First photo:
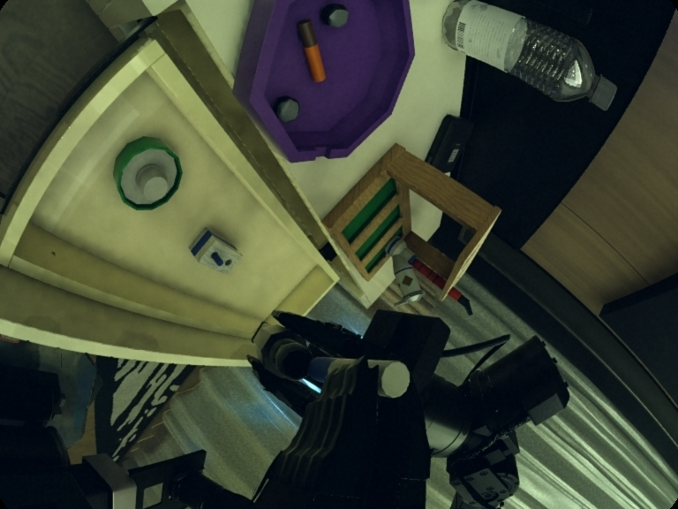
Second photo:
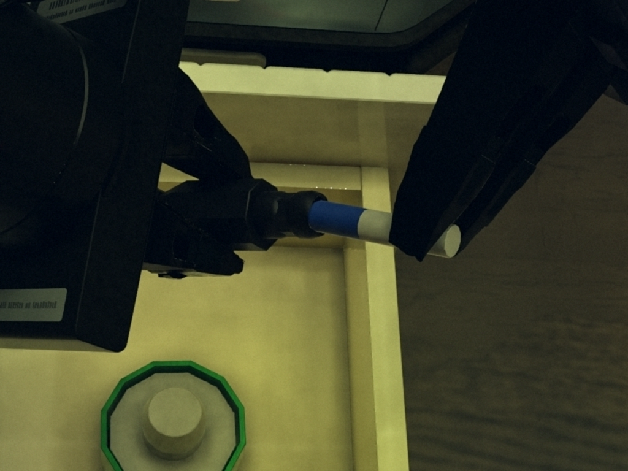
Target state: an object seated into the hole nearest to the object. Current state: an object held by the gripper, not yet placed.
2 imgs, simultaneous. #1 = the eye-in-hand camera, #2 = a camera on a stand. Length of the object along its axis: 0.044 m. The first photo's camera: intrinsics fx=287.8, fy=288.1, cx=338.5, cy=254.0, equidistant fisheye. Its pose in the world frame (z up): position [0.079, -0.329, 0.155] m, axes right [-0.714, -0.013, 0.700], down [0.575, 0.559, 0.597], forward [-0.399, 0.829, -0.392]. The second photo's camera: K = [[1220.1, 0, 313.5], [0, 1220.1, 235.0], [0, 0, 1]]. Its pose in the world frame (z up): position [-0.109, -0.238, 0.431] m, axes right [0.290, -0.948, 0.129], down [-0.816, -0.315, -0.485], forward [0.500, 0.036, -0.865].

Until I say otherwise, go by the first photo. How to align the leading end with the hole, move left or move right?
left
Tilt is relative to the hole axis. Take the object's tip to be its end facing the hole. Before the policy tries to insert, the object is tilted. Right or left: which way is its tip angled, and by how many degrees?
Left, 6 degrees
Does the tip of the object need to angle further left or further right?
Further right
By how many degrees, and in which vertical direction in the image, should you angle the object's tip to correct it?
8° up
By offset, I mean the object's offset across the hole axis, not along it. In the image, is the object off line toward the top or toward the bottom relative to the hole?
Toward the bottom
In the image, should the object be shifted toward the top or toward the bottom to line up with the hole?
Toward the top
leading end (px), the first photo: (317, 368)
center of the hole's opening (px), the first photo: (297, 363)
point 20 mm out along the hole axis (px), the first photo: (314, 377)
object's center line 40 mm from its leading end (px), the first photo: (386, 378)
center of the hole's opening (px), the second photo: (320, 214)
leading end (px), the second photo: (315, 215)
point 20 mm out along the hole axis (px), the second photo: (382, 214)
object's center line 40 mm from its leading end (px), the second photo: (439, 238)
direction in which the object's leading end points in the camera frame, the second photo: [-0.82, -0.17, 0.54]
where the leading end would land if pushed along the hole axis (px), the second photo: (308, 215)
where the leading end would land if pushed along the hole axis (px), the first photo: (315, 367)
